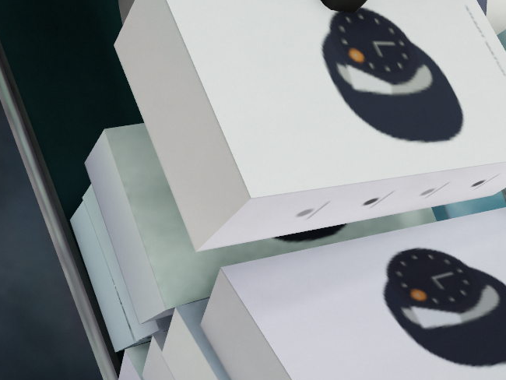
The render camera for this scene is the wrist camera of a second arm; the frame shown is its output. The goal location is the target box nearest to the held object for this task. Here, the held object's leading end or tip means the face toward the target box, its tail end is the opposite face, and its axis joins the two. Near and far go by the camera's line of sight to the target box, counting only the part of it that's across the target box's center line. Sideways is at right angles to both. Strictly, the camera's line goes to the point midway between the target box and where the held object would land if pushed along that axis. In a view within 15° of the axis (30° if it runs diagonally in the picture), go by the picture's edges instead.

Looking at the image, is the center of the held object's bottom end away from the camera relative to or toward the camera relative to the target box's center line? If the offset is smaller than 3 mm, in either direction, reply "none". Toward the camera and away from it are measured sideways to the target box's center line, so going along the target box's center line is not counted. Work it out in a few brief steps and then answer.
Leading end at [328, 130], target box at [290, 183]
Gap along the axis ≈ 43.5 mm
Pushed straight on, it lands at [270, 173]
Its miss has a component of 10.7 px toward the camera
Scale that way ≈ 1.72 px/mm
Offset = 10.7 / 1.72 = 6.2 mm
=> Toward
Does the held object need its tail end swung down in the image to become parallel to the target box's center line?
Yes
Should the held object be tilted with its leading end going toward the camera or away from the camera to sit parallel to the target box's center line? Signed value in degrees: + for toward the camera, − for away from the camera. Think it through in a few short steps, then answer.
If it were straight, the held object would be seen about 46° from end-on
It's seen about 54° from end-on
Its tail end leans 54 - 46 = 8° away from the camera, so its leading end points toward the camera
=> -8
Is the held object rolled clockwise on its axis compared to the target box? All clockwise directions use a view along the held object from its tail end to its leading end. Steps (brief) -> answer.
Across its leading end, its midline runs from [289, 48] to [370, 218]
Matched to the target box, that would run from [286, 48] to [372, 218]
So it's rolled about 2° clockwise
=> Yes
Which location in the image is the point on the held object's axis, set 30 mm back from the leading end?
[381, 80]
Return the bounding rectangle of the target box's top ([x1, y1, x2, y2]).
[103, 85, 439, 310]
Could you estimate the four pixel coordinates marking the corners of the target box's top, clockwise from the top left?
[103, 127], [385, 85], [439, 227], [165, 310]
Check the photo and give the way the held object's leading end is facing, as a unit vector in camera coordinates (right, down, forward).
[-0.42, 0.37, 0.83]
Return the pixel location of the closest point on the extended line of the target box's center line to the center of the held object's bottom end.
[350, 141]
